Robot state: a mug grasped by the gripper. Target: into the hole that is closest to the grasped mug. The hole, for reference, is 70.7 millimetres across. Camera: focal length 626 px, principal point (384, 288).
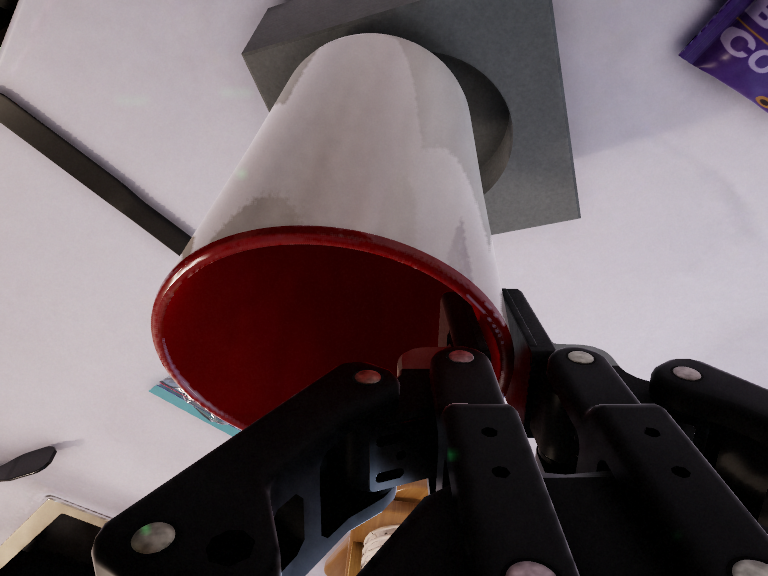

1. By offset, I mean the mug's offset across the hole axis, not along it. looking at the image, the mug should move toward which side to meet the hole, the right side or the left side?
the right side

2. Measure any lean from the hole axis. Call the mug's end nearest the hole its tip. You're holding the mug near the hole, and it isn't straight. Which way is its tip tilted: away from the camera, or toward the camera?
toward

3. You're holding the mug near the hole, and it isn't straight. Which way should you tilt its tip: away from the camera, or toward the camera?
away

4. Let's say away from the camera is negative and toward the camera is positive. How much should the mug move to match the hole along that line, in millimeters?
-11.2 mm
